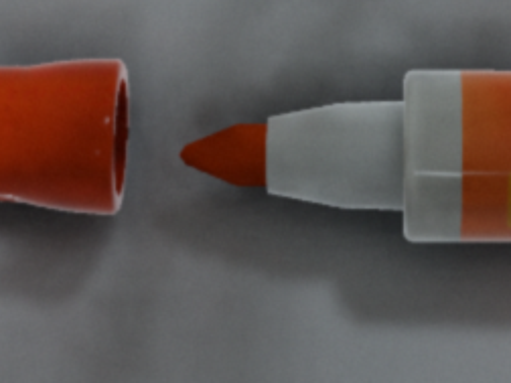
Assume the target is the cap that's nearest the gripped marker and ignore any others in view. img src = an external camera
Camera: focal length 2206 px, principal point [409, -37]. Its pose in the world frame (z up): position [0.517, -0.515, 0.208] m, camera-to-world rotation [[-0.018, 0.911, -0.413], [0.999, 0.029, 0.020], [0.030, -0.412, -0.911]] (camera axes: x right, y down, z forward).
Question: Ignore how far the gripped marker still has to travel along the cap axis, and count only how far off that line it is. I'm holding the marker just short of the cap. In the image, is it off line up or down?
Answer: down

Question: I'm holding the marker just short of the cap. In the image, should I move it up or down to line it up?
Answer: up

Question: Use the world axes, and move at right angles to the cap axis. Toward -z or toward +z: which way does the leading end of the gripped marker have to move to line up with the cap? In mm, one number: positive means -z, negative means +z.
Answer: -2

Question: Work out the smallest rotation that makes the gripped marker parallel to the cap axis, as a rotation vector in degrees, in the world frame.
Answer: [-2, 0, -1]

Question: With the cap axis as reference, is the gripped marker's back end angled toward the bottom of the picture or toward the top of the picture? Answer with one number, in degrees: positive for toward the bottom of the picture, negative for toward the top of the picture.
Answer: -1

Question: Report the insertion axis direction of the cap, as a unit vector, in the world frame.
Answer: [0.00, -1.00, 0.00]

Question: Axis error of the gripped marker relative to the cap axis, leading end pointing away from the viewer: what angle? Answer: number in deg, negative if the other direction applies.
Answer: 1

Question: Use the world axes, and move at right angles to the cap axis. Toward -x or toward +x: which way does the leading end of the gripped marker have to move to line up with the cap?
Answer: -x
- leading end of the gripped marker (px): [178, 154]
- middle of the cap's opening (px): [120, 136]
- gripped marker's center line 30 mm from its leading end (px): [491, 155]
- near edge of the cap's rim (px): [114, 136]
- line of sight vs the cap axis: 84 degrees
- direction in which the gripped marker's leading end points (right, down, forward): [-1.00, 0.00, 0.00]
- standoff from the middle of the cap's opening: 6 mm
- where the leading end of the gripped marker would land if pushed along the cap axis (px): [121, 153]
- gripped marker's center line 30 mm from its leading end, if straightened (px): [491, 163]
